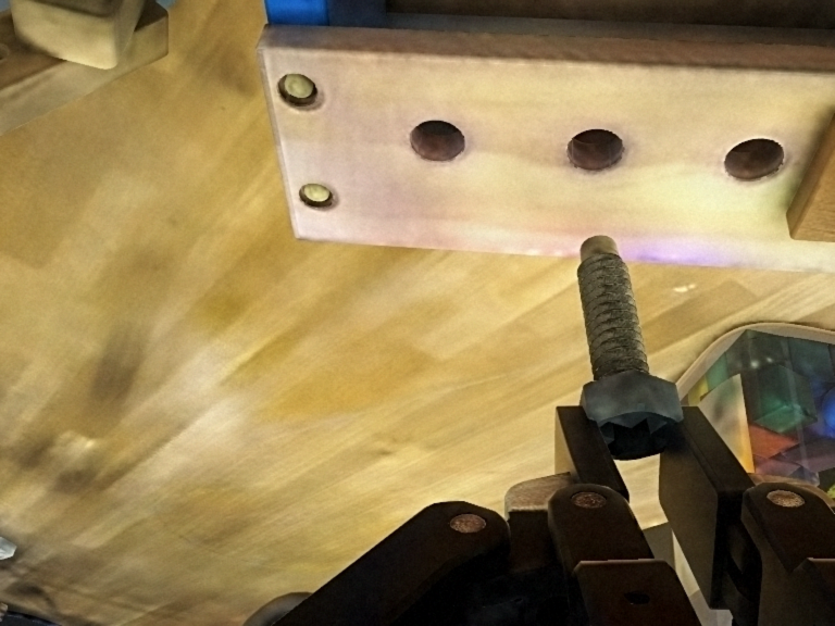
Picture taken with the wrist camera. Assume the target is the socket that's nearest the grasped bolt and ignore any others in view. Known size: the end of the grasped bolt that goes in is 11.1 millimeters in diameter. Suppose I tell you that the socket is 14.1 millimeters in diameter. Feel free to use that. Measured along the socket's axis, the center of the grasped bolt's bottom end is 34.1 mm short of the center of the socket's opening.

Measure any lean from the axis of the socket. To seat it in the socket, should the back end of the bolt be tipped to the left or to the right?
left

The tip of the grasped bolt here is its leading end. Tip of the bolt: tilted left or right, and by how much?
Left by 5.8°

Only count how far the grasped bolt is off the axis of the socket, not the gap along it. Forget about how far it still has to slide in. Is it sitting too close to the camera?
Yes

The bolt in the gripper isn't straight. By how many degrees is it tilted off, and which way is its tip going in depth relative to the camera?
1.9°, tip away from the camera
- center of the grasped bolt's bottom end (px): x=597, y=246
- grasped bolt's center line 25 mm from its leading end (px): x=612, y=331
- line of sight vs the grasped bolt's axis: 47.5°
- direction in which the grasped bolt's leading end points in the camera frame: [0.01, -0.78, 0.63]
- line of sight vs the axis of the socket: 42.9°
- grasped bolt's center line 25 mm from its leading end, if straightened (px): x=600, y=334
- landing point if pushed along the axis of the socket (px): x=594, y=145
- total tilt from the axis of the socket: 6.1°
